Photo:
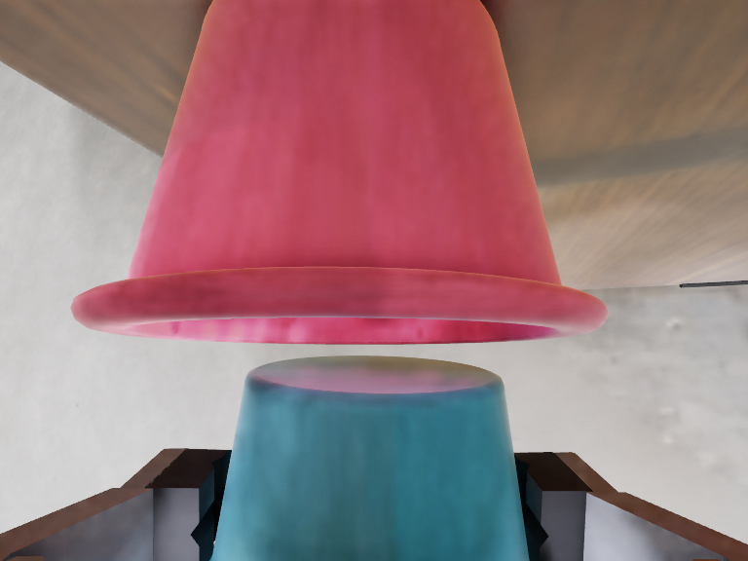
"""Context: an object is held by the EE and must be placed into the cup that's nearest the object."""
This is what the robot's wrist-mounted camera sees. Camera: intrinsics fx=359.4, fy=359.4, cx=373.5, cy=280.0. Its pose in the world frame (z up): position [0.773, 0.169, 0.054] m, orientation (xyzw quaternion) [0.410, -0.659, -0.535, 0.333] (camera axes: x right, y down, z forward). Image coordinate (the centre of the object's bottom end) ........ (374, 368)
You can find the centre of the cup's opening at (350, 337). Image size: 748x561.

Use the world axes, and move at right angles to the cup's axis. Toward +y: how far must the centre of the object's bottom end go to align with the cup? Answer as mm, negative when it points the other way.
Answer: -8.4

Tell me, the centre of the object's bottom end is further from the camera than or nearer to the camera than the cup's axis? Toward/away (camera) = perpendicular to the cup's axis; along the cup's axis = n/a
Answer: Further

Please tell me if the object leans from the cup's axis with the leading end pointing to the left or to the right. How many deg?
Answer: Right, 1 degree

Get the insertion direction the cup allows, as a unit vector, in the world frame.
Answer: [0.00, 0.00, -1.00]

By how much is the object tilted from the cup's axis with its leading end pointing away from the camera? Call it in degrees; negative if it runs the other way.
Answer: -6

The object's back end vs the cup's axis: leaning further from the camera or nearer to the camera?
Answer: Further

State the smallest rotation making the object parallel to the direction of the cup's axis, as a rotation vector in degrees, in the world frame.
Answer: [4, 5, 0]

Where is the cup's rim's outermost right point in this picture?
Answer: (534, 337)

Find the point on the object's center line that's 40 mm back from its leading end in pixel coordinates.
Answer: (370, 552)

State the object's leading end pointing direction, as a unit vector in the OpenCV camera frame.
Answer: [0.02, -1.00, 0.10]

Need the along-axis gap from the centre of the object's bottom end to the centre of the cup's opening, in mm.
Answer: 5.8 mm

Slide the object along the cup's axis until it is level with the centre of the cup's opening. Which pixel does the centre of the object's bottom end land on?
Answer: (374, 343)
